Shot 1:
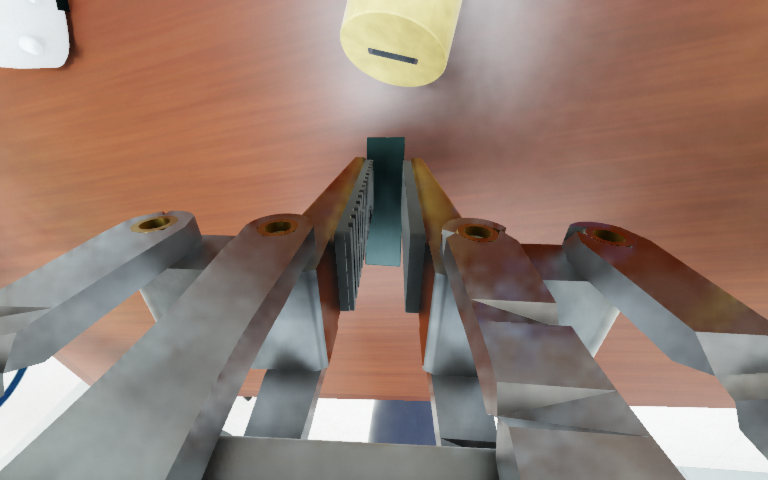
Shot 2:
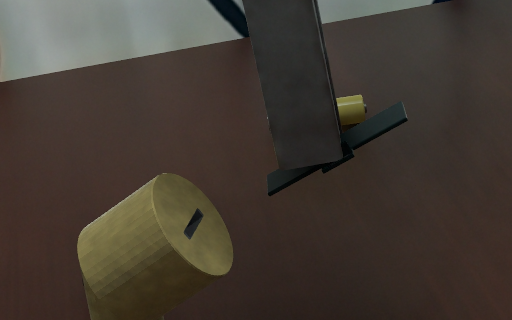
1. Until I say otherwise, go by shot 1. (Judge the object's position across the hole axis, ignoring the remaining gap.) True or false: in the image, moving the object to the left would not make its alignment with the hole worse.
True

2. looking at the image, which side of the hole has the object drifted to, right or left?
right

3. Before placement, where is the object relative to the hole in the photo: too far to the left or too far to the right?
It's too far to the right.

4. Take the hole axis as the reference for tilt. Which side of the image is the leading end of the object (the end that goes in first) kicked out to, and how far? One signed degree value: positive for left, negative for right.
13°

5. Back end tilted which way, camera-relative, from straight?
Away from the camera.

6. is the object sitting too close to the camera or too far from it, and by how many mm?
too far from the camera, 4.1 mm

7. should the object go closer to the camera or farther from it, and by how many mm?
closer to the camera, 4.1 mm
